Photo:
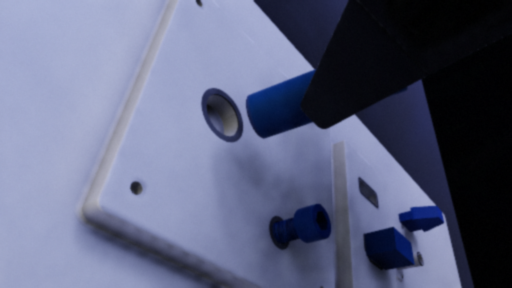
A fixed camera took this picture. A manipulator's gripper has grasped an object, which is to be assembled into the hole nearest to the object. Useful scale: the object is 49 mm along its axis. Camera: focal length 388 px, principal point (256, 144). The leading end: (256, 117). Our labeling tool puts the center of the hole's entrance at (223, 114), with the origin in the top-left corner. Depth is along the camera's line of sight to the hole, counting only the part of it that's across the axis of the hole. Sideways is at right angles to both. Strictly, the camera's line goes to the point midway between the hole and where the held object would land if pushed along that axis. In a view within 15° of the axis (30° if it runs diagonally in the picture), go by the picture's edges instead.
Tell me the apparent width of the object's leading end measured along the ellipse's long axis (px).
46 px
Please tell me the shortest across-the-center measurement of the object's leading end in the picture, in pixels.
15 px
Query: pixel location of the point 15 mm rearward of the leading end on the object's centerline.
(295, 102)
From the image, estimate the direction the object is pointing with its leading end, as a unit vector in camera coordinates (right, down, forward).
[-0.89, 0.30, 0.35]
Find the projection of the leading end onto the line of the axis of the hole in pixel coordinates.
(252, 98)
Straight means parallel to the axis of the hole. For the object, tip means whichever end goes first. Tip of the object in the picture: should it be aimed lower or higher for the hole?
lower
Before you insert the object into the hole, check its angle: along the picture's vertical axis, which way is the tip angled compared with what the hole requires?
Up
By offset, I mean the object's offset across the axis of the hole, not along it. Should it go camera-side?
No.
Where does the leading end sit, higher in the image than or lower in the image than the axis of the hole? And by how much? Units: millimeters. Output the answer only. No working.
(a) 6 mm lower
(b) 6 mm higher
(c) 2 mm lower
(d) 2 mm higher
a
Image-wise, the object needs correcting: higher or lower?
Higher
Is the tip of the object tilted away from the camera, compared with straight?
No
